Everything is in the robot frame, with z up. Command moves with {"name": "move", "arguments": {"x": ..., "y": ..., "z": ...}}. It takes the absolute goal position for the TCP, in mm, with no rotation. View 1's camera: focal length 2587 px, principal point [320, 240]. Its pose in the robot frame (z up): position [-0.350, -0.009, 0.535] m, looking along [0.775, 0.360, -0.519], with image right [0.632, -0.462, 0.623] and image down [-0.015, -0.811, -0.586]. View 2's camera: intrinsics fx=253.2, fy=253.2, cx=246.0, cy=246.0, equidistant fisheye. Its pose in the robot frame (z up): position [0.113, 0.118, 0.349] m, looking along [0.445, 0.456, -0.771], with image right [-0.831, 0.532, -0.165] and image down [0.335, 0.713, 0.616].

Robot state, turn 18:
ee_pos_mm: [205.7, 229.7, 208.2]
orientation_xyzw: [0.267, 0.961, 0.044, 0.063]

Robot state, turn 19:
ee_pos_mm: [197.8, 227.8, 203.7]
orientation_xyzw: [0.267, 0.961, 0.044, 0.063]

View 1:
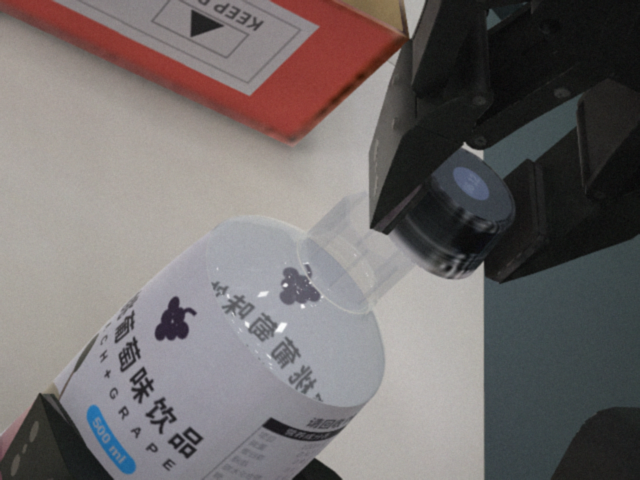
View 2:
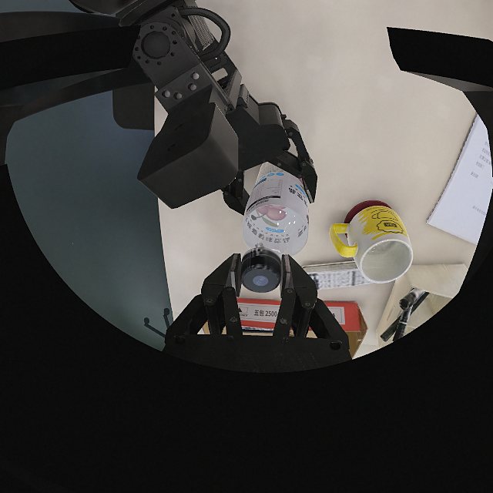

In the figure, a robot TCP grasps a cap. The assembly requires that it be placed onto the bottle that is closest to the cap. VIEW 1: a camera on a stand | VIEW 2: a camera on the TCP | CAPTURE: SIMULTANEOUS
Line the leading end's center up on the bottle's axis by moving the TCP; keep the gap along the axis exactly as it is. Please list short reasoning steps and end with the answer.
Now at [197.8, 227.8, 203.7]
Move by [-3.0, 8.4, 0.0]
x: 197.8 - 3.0 = 194.8
y: 227.8 + 8.4 = 236.2
z: 203.7 + 0.0 = 203.7
Final answer: {"name": "move", "arguments": {"x": 194.8, "y": 236.2, "z": 203.7}}
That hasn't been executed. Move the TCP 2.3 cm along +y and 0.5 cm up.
{"name": "move", "arguments": {"x": 197.8, "y": 250.8, "z": 208.7}}
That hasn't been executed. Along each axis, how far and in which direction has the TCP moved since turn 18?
[-7.9, -1.9, -4.5]
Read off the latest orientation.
[0.267, 0.961, 0.044, 0.063]
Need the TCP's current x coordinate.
197.8 mm
